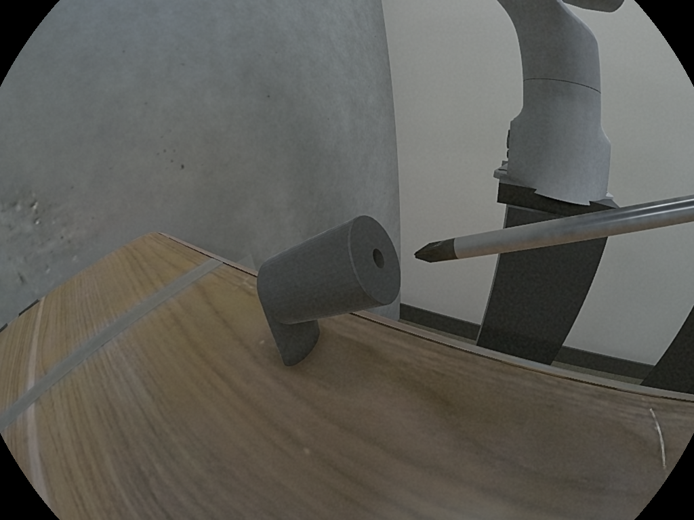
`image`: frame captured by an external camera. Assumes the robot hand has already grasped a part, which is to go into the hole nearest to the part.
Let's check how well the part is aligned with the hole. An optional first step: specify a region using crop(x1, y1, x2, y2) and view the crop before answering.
crop(330, 160, 500, 330)
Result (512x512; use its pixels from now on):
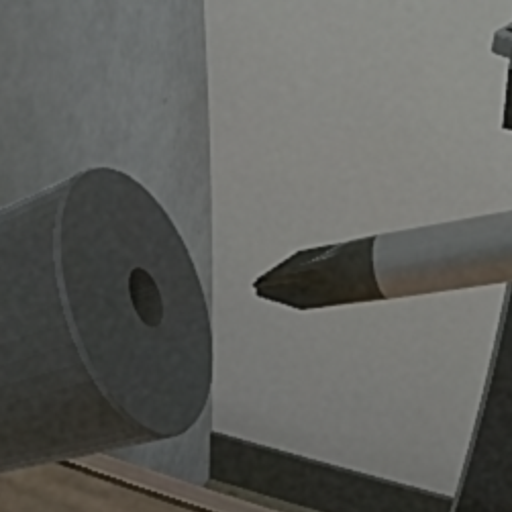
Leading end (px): (256, 287)
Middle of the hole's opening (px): (146, 297)
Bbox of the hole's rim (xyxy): [128, 267, 162, 327]
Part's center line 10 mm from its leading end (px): (346, 272)
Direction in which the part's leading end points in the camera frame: [-0.70, 0.12, 0.70]
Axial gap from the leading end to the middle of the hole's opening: 11.9 mm
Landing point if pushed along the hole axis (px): (157, 319)
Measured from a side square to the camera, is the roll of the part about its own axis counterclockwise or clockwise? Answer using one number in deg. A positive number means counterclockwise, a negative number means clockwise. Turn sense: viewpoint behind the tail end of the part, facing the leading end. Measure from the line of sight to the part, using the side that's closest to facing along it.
+23
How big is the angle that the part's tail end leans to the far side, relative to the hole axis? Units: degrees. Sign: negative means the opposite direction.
-10
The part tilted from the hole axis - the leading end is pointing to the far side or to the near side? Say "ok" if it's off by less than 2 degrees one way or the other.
Far side
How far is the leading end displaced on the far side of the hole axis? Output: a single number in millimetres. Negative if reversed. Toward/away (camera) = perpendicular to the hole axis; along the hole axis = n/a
+0.8
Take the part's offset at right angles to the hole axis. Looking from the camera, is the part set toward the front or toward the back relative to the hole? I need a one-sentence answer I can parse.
It is set toward the back.
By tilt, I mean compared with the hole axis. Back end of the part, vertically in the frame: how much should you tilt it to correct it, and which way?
7°, up
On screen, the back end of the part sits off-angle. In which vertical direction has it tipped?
Down
